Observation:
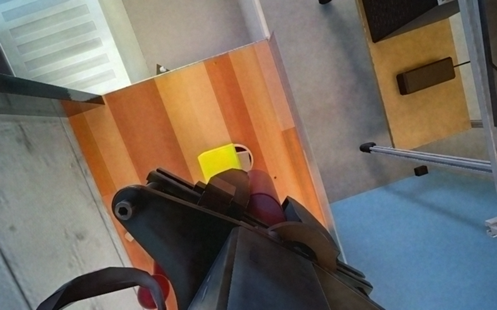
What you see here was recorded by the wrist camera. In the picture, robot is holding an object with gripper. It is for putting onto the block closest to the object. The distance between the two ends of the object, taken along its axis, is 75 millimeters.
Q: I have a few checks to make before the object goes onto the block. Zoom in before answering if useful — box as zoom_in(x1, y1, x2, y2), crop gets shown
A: zoom_in(130, 100, 340, 310)
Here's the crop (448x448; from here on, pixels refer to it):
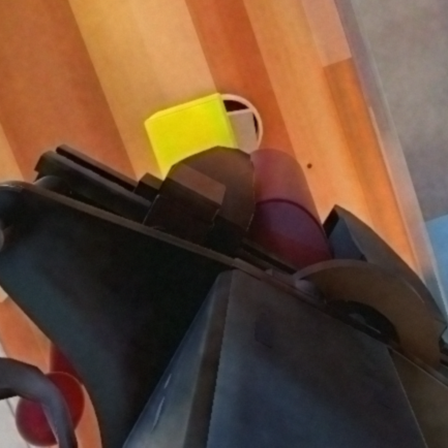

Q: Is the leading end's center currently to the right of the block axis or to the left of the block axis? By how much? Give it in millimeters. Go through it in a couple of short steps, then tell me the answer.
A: Leading end at (268, 183), block at (206, 186)
Gap along the axis ≈ 2.9 mm
Pushed straight on, it lands at (267, 181)
Its miss has a component of 61.0 px to the right
Scale that way ≈ 2.72 px/mm
Offset = 61.0 / 2.72 = 22.4 mm
So: 22.4 mm right

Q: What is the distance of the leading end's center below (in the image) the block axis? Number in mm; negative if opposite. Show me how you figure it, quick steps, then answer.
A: Leading end at (268, 183), block at (206, 186)
Gap along the axis ≈ 2.9 mm
Pushed straight on, it lands at (267, 181)
Its miss has a component of 3.9 px toward the top of the picture
Scale that way ≈ 2.65 px/mm
Offset = 3.9 / 2.65 = 1.5 mm
So: -1.5

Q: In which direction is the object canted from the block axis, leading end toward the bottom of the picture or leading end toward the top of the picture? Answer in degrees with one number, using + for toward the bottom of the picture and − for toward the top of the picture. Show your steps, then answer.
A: Leading end at (268, 183)
50 mm back along its center line: (270, 234)
If it were straight, that would be at (284, 232)
The difference has a component of 2.4 px toward the bottom of the picture
At about 3.68 px/mm, that's 2.4 / 3.68 = 0.7 mm
Its back end leans asin(0.7 / 50) = 1° that way, so its leading end points toward the top of the picture
So: -1

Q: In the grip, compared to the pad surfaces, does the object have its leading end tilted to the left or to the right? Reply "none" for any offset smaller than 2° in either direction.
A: none

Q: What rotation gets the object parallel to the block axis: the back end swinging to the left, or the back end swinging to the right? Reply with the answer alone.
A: Right

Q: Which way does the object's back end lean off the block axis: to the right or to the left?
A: Left
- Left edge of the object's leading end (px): (231, 183)
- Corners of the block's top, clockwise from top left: (142, 121), (219, 97), (268, 248), (194, 272)
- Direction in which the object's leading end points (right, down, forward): [0.02, -0.13, 0.99]
